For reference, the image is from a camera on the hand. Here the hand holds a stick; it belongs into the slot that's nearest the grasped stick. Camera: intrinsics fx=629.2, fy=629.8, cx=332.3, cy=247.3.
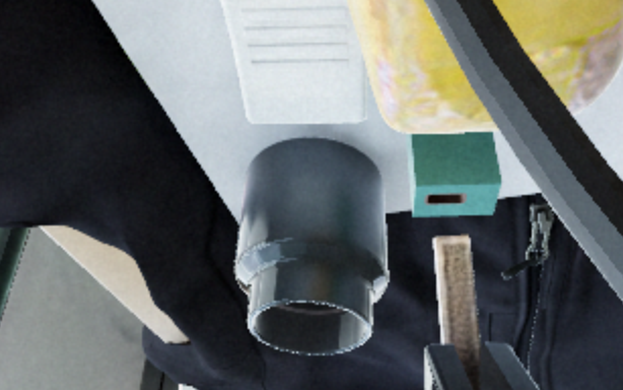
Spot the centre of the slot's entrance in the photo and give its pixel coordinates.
[445, 199]

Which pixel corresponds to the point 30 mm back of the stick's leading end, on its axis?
[459, 334]

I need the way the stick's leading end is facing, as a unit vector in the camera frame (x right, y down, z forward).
[-0.01, -0.91, 0.41]

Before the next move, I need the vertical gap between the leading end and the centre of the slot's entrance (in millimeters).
15.9 mm

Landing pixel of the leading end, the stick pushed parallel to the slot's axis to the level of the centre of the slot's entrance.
[446, 195]

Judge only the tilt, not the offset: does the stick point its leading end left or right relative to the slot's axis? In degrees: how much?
right, 1°

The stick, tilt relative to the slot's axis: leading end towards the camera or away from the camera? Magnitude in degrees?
towards, 9°

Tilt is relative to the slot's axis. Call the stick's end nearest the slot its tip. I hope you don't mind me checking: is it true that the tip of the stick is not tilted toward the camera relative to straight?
No

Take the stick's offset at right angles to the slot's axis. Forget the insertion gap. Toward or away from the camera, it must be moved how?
Away from the camera

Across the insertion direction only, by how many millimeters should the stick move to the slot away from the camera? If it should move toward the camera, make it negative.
+1.9 mm

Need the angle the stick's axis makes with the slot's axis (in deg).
9°
